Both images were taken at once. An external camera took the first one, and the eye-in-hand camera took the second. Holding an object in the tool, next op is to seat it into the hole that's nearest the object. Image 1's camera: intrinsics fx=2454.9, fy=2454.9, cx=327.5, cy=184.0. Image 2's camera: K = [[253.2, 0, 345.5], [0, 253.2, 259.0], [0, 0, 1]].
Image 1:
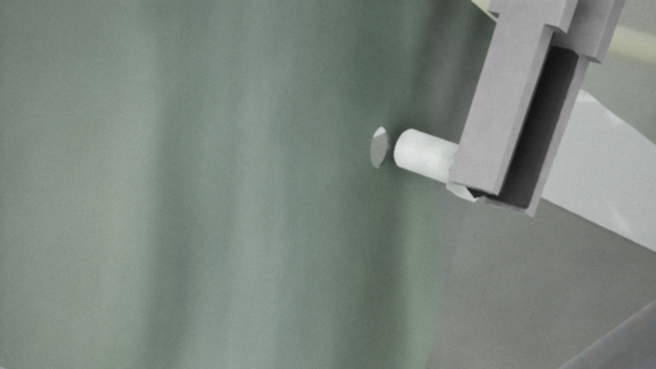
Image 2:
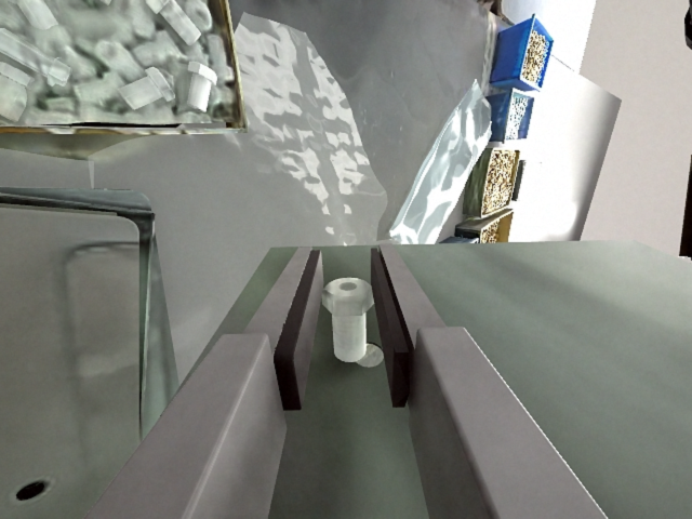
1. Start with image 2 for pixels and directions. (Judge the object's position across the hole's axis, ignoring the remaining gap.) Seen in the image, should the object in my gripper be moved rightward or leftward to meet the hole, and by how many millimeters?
Rightward, 6 mm
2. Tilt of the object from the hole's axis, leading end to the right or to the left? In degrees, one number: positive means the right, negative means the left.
+0.4
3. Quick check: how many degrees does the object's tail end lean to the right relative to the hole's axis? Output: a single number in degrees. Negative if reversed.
-0.4
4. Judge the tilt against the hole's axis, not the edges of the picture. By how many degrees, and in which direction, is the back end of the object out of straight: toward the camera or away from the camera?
8.7°, away from the camera
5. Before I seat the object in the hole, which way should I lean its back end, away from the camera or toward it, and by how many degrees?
Toward the camera, by 8.7 degrees.
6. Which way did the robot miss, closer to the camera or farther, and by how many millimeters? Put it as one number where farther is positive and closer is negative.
-3 mm
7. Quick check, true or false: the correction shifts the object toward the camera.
False
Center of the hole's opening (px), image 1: x=380, y=147
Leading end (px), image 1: x=404, y=147
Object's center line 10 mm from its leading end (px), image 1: x=434, y=157
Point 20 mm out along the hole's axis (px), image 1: x=445, y=158
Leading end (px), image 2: x=350, y=352
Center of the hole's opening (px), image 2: x=368, y=353
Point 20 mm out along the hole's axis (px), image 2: x=368, y=310
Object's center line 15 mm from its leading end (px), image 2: x=348, y=314
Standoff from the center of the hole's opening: 4 mm
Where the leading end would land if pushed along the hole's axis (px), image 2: x=350, y=359
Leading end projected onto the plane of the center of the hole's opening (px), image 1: x=392, y=145
